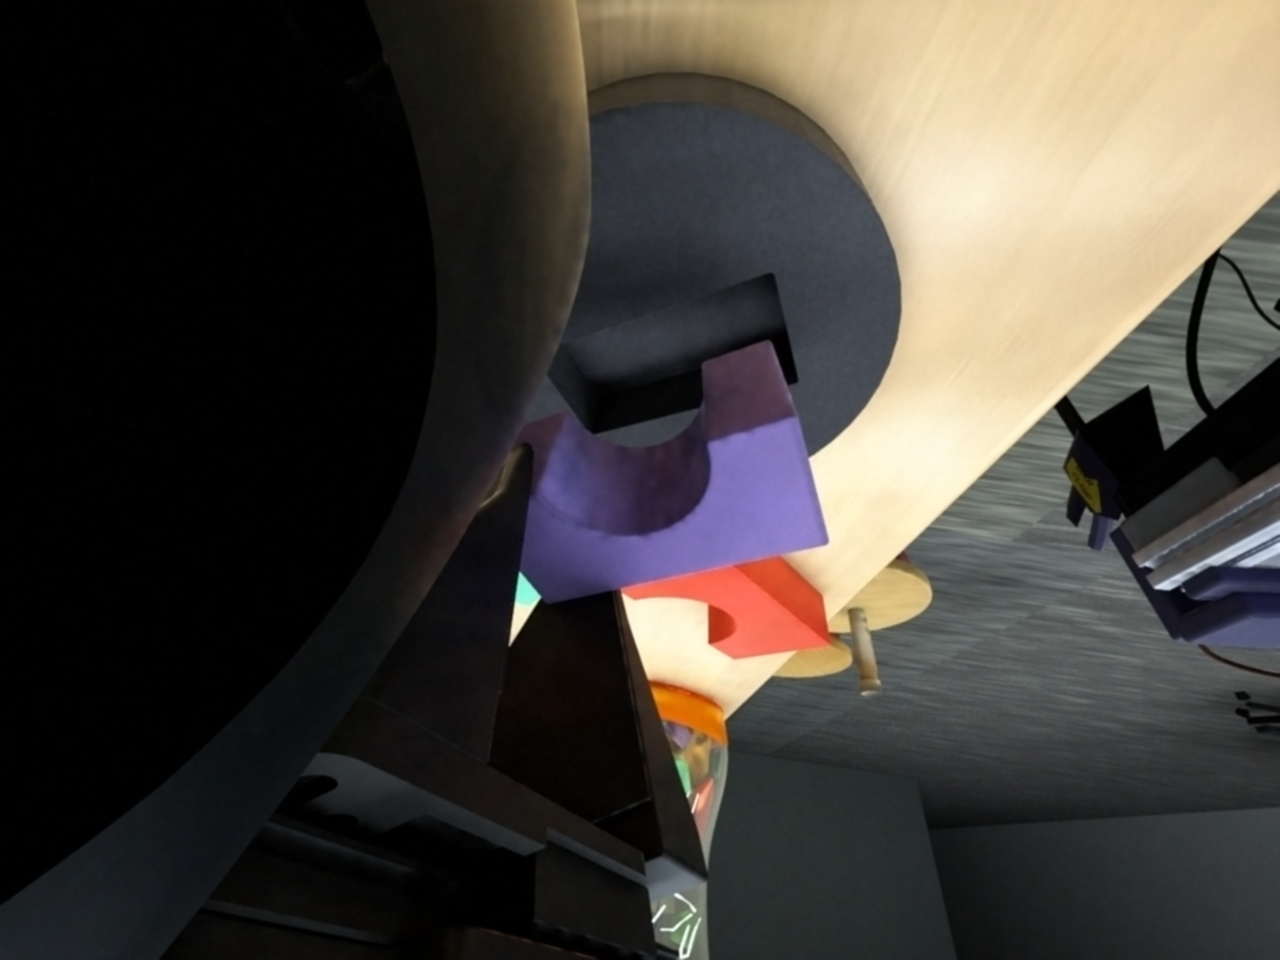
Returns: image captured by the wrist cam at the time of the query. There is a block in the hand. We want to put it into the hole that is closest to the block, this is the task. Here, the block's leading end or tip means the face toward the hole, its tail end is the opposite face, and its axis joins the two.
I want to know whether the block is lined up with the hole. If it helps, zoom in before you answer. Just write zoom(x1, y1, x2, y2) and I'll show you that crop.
zoom(480, 160, 930, 610)
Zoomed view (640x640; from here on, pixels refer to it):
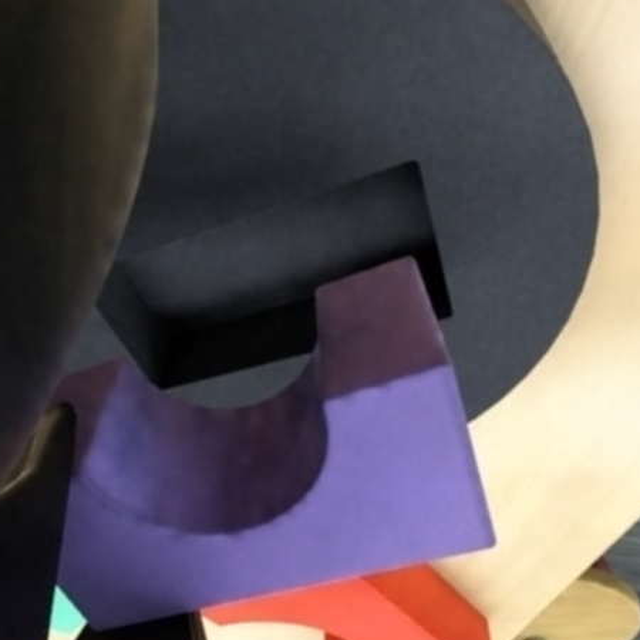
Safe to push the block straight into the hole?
Not yet. Swing the block's tail end 13 deg away from the camera, pivoting on its leading end. Then guide it straight in.
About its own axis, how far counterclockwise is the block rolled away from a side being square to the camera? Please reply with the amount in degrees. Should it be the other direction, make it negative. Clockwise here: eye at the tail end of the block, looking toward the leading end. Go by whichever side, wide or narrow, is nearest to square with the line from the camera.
27
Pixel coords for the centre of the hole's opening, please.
(263, 296)
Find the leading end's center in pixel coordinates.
(250, 397)
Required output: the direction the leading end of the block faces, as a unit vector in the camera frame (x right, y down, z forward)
[0.08, -0.62, 0.78]
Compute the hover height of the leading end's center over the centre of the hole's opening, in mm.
32.4 mm
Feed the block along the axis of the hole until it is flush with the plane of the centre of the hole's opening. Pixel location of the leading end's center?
(260, 296)
